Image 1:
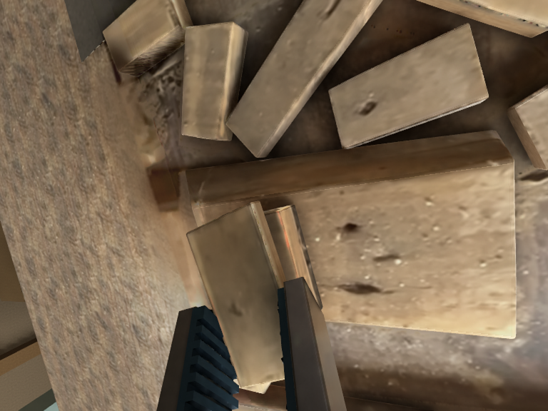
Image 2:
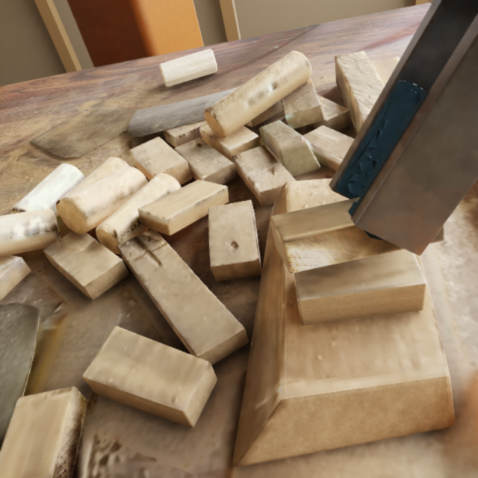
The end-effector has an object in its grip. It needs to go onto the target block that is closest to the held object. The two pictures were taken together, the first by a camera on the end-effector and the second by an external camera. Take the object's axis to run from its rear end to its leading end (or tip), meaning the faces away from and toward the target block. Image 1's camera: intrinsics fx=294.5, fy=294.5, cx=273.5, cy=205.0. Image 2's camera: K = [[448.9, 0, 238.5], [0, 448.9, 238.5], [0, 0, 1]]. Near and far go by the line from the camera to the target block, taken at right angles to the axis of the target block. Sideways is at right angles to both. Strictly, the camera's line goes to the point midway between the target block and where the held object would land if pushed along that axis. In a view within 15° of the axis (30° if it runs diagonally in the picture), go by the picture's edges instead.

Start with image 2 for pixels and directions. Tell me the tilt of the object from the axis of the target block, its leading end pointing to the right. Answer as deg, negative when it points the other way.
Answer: +5
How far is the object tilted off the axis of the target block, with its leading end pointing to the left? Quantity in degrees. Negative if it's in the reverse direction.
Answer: -5
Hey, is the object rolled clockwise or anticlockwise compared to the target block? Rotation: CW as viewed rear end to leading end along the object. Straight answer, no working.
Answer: Anticlockwise
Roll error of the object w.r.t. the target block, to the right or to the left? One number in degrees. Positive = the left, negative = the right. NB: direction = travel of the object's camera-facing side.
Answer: -4
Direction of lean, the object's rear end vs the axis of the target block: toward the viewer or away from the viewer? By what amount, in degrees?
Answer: Away, 16 degrees
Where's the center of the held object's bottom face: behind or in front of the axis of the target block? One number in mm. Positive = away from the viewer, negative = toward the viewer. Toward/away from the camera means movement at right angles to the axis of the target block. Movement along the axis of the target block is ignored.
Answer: +1
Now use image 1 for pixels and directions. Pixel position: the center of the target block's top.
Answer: [266, 272]
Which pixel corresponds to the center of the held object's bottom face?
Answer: [254, 284]
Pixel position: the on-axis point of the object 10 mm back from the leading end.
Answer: [246, 295]
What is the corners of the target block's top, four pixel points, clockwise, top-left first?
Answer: [224, 221], [279, 208], [313, 327], [255, 329]
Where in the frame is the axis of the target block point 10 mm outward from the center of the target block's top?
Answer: [253, 283]
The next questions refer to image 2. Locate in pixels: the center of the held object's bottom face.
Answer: [354, 244]
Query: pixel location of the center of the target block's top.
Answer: [354, 266]
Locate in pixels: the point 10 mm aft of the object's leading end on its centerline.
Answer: [350, 218]
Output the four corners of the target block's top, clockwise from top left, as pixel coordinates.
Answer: [289, 252], [407, 234], [429, 283], [296, 301]
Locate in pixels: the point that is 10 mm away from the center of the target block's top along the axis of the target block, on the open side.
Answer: [353, 246]
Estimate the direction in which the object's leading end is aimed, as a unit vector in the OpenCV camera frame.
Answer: [0.22, 0.89, 0.41]
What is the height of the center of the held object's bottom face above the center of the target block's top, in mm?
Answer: 11 mm
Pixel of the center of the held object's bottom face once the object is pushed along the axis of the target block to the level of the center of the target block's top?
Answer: [355, 265]
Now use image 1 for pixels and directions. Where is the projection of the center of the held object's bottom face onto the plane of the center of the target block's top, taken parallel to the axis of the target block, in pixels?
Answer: [268, 273]
